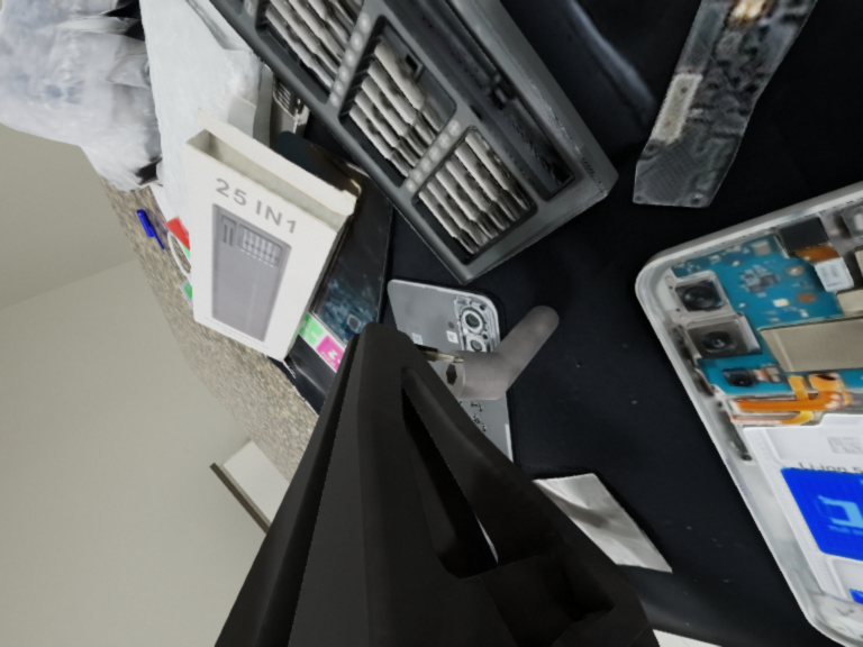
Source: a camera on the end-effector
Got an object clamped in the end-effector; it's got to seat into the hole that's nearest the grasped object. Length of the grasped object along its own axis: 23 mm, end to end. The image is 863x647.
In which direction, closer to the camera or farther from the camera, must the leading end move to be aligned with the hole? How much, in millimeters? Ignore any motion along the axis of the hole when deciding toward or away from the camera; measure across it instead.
farther, 8.5 mm
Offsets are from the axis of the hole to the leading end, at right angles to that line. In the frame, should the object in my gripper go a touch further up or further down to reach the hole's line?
down
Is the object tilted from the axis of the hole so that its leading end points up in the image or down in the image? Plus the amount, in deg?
down, 9°
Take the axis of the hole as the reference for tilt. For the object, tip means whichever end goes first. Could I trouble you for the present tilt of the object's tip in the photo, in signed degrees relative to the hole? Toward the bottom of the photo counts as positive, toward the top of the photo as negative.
+9°
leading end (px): [462, 361]
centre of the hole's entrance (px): [451, 374]
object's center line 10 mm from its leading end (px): [433, 354]
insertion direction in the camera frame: [0.91, 0.08, 0.42]
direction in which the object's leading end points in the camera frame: [0.91, 0.23, 0.33]
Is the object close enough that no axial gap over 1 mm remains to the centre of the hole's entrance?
yes
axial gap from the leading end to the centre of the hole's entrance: 0.7 mm
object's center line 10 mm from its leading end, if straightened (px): [433, 359]
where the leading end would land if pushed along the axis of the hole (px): [464, 361]
